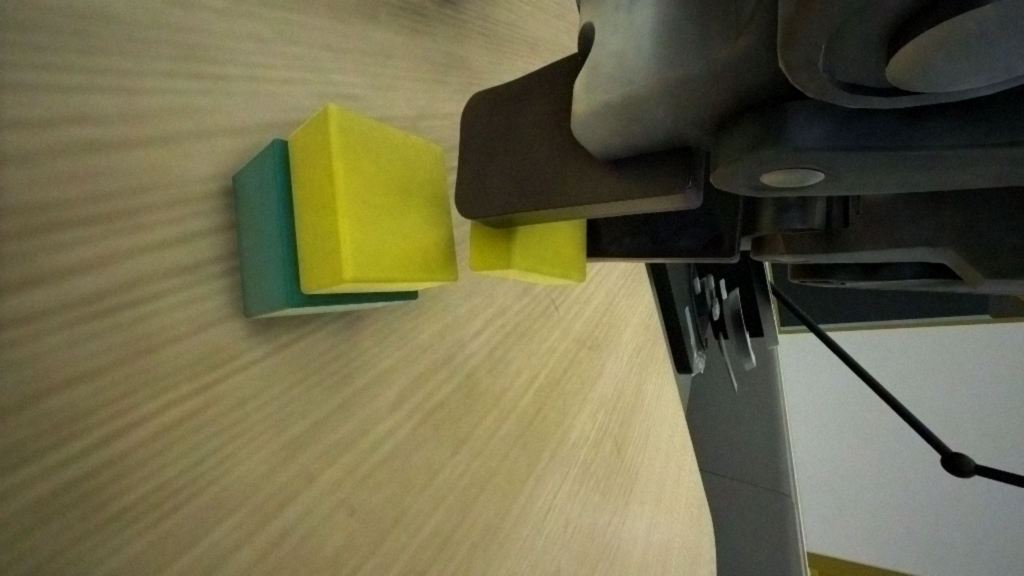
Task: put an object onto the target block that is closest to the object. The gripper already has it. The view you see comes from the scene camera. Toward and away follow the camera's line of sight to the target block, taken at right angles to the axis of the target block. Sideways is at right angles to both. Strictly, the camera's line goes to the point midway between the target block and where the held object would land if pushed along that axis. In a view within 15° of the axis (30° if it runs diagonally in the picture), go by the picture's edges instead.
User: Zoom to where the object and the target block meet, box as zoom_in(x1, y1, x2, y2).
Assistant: zoom_in(200, 0, 550, 350)
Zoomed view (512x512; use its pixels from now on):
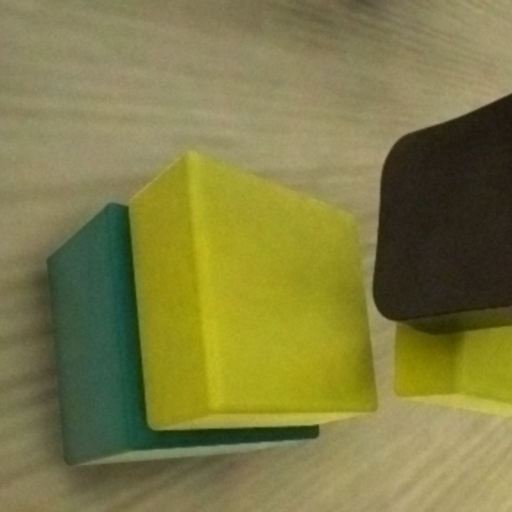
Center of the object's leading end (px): (458, 301)
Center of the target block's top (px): (298, 296)
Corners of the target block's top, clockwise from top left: (186, 143), (359, 213), (382, 412), (212, 413)
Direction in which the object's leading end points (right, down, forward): [-0.80, 0.03, 0.60]
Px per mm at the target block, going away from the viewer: 5.4
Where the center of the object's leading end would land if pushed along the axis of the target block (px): (387, 325)
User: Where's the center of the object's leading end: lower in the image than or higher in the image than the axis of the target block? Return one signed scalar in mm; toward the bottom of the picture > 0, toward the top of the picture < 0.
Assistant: 8.5
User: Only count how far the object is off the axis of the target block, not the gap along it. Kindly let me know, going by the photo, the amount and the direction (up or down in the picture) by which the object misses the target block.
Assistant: Down, 8.5 mm
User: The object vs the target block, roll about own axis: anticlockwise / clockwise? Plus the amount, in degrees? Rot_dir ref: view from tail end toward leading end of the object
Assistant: 6 deg clockwise
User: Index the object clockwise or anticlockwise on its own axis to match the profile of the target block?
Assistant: Anticlockwise
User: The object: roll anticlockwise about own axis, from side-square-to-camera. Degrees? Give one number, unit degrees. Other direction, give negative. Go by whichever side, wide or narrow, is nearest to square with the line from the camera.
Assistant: -22
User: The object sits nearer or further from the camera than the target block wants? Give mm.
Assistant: Further, 15.4 mm.
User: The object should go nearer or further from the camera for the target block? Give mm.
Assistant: Nearer, 15.4 mm.
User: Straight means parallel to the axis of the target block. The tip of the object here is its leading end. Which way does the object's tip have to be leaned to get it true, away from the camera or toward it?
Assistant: Toward
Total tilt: 6 deg
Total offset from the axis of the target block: 17.6 mm
